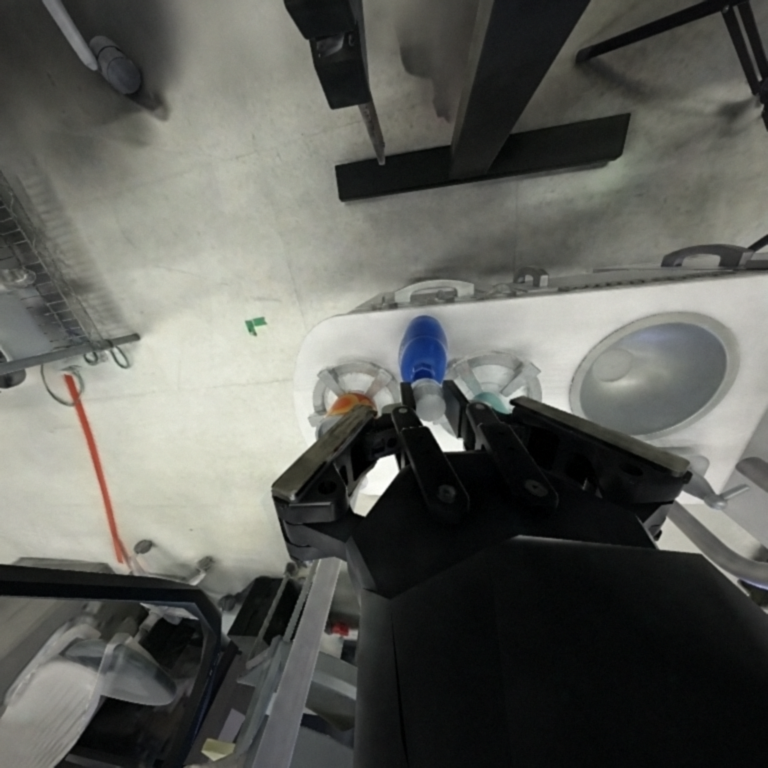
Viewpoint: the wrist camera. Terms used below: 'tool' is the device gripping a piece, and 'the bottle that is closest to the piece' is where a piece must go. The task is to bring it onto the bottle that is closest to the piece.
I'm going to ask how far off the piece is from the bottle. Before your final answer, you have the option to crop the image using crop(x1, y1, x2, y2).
crop(390, 340, 490, 440)
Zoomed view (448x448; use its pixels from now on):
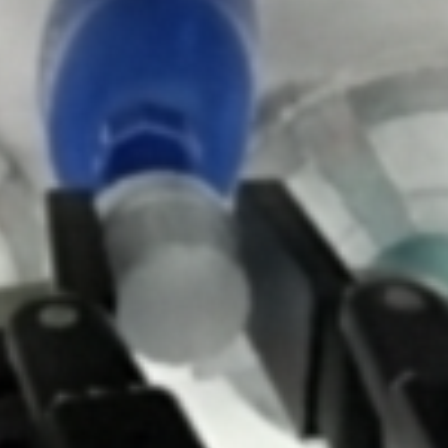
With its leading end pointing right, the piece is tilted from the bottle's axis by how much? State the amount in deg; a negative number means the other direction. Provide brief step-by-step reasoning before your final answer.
Leading end at (155, 244)
20 mm back along its center line: (178, 297)
If it were straight, that would be at (157, 308)
The difference has a component of 21.6 px right
At about 7.24 px/mm, that's 21.6 / 7.24 = 3.0 mm
Its rear end leans asin(3.0 / 20) = 9° that way, so its leading end points left
Answer: -9
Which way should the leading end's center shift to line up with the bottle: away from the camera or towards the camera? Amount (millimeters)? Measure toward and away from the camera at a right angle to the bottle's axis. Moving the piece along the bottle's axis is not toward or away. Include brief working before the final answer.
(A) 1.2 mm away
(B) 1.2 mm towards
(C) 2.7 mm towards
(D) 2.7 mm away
Leading end at (155, 244), bottle at (147, 171)
Gap along the axis ≈ 35.9 mm
Pushed straight on, it lands at (154, 157)
Its miss has a component of 13.4 px towards the camera
Scale that way ≈ 4.99 px/mm
Offset = 13.4 / 4.99 = 2.7 mm
Answer: D
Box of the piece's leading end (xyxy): [77, 169, 234, 316]
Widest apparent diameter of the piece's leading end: 159 px
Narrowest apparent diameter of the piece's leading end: 144 px
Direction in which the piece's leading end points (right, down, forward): [-0.01, -0.32, 0.95]
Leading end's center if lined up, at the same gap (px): (148, 260)
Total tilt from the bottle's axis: 10°
